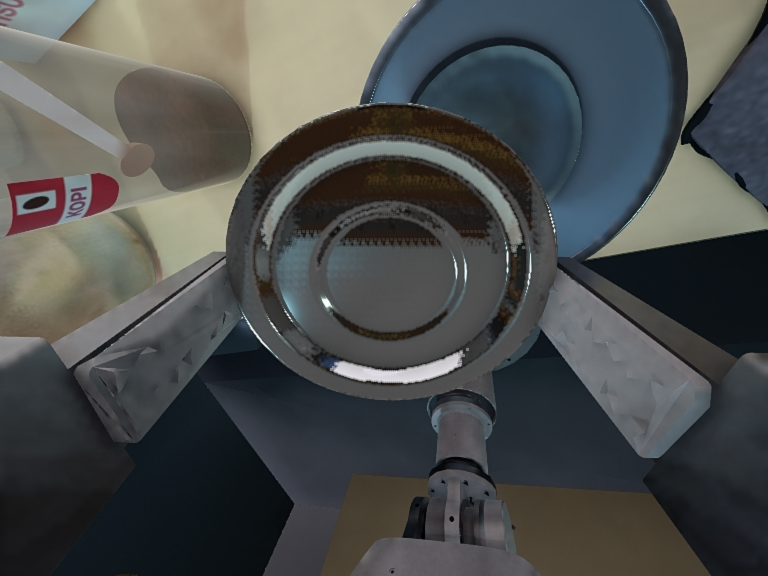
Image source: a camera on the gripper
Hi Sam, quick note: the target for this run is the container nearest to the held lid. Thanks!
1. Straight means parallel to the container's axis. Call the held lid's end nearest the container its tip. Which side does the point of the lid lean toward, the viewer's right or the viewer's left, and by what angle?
The viewer's left, 12°
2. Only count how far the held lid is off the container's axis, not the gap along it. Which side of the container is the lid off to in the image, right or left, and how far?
Left, 22 mm
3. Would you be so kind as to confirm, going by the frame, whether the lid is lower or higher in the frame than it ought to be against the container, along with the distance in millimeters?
Lower, 27 mm
